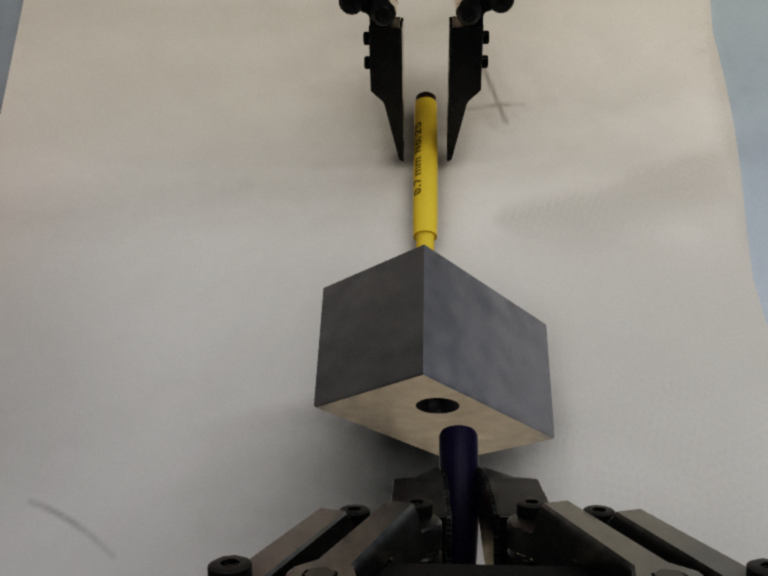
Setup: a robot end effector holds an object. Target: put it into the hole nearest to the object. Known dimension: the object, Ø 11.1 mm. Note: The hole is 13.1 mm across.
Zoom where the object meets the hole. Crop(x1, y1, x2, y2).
crop(350, 326, 600, 576)
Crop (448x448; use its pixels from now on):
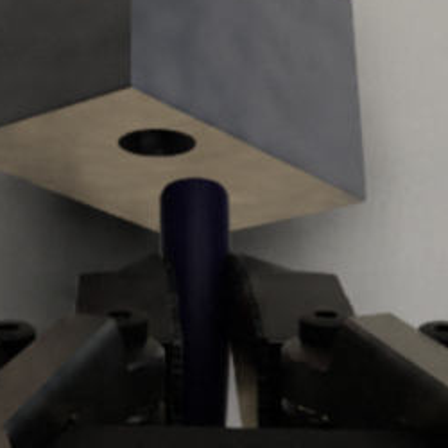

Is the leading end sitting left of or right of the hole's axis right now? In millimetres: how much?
right, 6 mm

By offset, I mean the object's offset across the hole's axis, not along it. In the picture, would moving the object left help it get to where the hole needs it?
Yes

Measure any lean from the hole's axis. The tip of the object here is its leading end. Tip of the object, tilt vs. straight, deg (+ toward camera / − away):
-8°

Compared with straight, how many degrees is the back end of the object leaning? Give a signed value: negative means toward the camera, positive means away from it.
-8°

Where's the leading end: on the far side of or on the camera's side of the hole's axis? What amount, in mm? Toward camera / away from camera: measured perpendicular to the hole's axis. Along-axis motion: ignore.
camera's side, 4 mm

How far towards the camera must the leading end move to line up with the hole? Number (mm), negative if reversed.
-4

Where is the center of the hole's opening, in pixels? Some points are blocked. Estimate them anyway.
[156, 143]

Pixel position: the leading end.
[194, 192]

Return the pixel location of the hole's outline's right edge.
[196, 143]

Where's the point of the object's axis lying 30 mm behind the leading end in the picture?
[197, 375]

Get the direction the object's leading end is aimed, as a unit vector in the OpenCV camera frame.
[0.04, -0.80, 0.60]

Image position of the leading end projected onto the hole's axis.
[156, 199]

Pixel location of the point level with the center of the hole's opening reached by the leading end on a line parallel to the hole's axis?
[193, 135]

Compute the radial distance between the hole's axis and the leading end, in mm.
7 mm
